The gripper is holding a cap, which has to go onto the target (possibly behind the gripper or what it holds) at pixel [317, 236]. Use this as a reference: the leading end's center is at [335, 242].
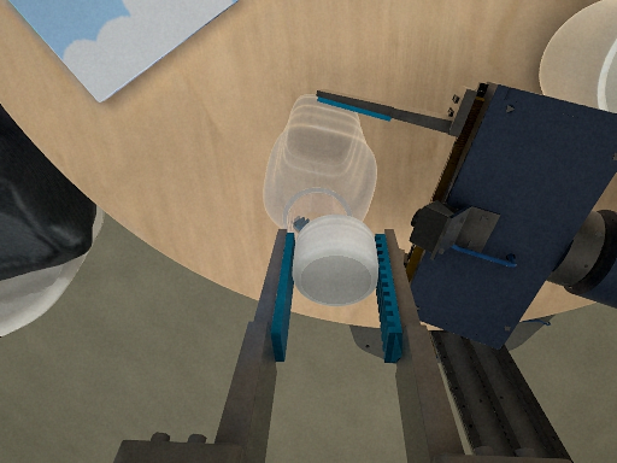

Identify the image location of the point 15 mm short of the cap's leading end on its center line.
[335, 268]
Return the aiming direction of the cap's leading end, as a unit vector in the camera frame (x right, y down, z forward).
[0.05, -0.63, 0.77]
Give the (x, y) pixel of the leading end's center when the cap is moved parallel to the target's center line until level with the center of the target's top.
[335, 234]
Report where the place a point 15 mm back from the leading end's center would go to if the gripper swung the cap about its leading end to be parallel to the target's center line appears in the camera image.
[336, 262]
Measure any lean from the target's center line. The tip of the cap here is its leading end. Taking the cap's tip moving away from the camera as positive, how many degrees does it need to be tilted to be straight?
11.2°
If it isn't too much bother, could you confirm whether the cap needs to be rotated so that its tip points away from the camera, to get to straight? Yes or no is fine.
Yes
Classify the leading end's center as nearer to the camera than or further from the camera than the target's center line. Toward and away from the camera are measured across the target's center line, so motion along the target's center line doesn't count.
nearer
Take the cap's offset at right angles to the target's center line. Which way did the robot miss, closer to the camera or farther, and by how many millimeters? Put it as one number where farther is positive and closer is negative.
-1.0 mm
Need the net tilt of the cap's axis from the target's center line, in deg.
11.3
